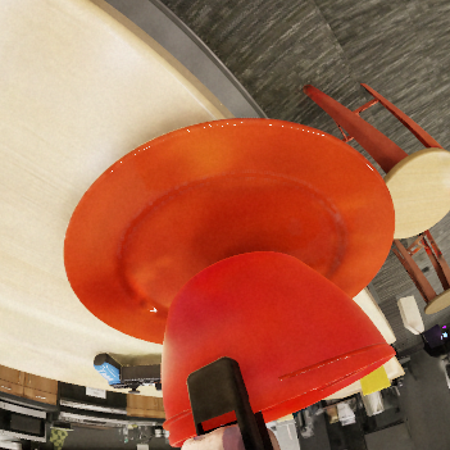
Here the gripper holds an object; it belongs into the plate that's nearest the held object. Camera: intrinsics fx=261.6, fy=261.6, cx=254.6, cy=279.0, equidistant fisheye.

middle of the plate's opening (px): (236, 288)
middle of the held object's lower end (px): (242, 298)
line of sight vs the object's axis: 60.6°
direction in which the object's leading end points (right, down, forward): [-0.34, -0.77, 0.53]
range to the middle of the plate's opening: 20.2 cm
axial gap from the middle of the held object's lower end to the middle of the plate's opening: 16.6 mm
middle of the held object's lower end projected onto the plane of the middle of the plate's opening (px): (238, 278)

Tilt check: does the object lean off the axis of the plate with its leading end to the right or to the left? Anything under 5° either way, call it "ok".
left

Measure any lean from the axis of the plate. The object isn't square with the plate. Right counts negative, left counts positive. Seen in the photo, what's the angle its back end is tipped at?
-9.5°

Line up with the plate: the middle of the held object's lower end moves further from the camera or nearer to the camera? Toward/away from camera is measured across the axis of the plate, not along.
further

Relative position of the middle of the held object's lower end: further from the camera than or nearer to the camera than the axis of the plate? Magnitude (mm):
nearer, 13.2 mm
